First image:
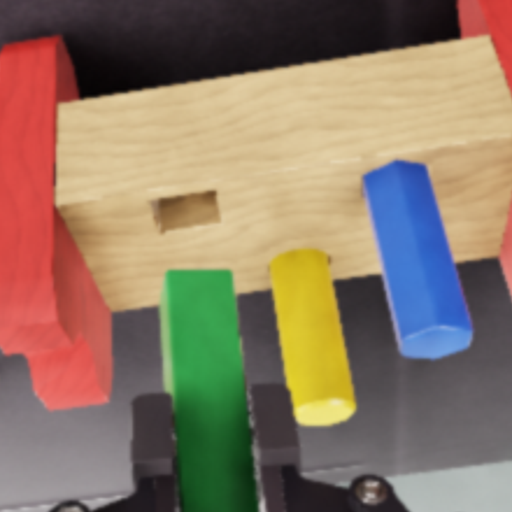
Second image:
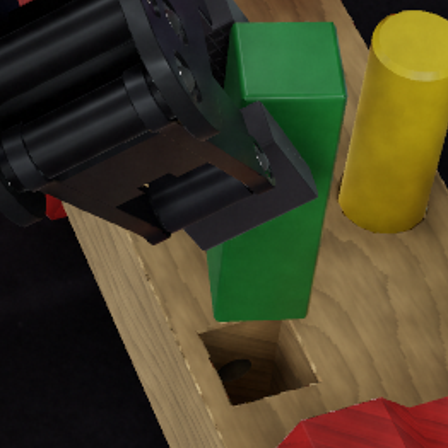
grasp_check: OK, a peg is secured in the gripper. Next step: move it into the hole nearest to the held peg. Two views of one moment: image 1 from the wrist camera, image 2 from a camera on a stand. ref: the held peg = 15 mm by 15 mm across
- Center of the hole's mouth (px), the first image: (186, 212)
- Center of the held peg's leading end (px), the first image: (195, 283)
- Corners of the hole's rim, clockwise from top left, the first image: (148, 200), (214, 190), (222, 224), (160, 233)
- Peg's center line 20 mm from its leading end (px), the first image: (202, 368)
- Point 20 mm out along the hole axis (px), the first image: (193, 288)
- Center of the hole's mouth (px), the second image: (259, 356)
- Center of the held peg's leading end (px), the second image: (256, 285)
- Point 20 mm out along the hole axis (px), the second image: (271, 285)
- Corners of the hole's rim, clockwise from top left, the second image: (198, 332), (284, 308), (320, 380), (233, 405)
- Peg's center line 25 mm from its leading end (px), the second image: (270, 187)
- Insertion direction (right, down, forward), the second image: [-0.12, 0.58, 0.80]
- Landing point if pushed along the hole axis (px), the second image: (244, 356)
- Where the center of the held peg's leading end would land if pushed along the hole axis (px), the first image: (188, 207)
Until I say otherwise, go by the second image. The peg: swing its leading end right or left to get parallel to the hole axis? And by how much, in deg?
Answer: Left, 1 deg
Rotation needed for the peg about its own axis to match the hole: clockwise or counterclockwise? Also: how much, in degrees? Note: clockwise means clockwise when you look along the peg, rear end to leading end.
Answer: Counterclockwise, 16 deg
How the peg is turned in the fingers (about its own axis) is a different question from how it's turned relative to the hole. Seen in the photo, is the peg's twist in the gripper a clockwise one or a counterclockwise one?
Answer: It's a clockwise twist.
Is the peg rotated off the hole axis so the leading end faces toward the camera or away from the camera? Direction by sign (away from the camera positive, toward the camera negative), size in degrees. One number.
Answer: 0
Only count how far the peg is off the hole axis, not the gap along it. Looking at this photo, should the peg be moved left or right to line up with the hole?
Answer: It should be moved right.
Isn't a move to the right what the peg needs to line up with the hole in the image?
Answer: Yes
